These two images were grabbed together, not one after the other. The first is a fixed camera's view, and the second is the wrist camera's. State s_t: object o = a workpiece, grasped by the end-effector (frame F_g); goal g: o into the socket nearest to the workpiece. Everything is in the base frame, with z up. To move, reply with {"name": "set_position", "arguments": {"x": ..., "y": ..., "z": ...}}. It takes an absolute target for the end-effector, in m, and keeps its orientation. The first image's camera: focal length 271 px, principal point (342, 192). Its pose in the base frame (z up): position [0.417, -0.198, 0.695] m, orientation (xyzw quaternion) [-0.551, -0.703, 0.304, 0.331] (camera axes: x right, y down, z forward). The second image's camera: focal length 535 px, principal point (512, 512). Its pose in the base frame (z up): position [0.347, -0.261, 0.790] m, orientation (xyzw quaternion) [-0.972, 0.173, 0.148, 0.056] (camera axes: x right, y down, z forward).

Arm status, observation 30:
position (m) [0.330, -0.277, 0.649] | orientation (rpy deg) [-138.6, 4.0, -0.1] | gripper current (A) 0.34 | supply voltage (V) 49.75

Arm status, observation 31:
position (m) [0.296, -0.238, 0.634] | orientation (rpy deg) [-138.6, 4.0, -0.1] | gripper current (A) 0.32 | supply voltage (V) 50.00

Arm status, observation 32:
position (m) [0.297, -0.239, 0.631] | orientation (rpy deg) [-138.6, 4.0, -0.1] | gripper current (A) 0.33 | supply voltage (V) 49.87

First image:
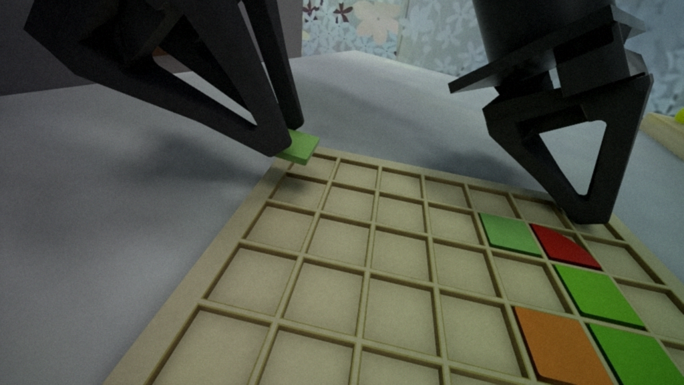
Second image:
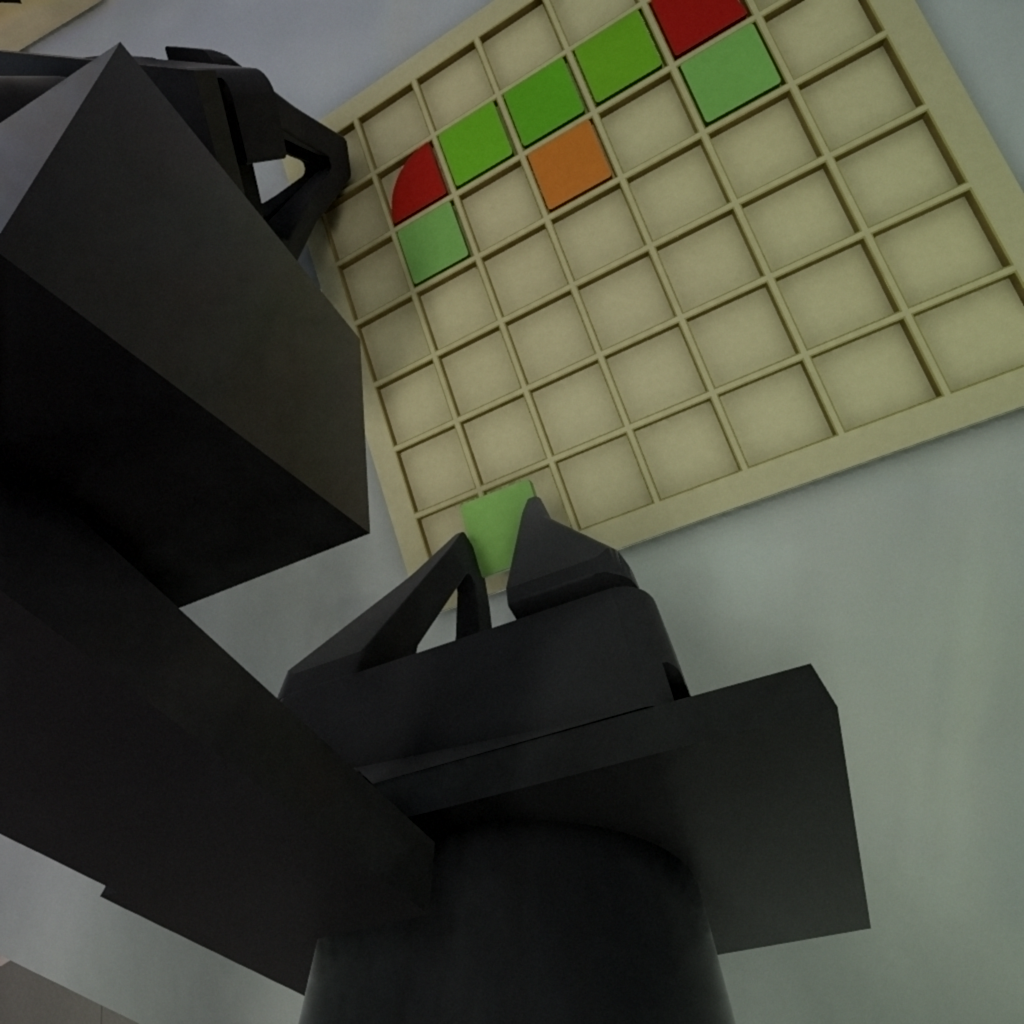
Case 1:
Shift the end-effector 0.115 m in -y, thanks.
{"name": "set_position", "arguments": {"x": 0.297, "y": -0.354, "z": 0.631}}
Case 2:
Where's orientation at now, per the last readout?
[-138.6, 4.0, -0.1]
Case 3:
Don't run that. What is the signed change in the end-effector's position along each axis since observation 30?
[-0.033, 0.038, -0.018]
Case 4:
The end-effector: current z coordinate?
0.631
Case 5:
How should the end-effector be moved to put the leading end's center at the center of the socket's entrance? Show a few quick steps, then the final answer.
Now at [0.297, -0.239, 0.631]
Move by [0.002, 0.007, -0.023]
x: 0.297 + 0.002 = 0.299
y: -0.239 + 0.007 = -0.232
z: 0.631 - 0.023 = 0.608
Final answer: {"name": "set_position", "arguments": {"x": 0.299, "y": -0.232, "z": 0.608}}
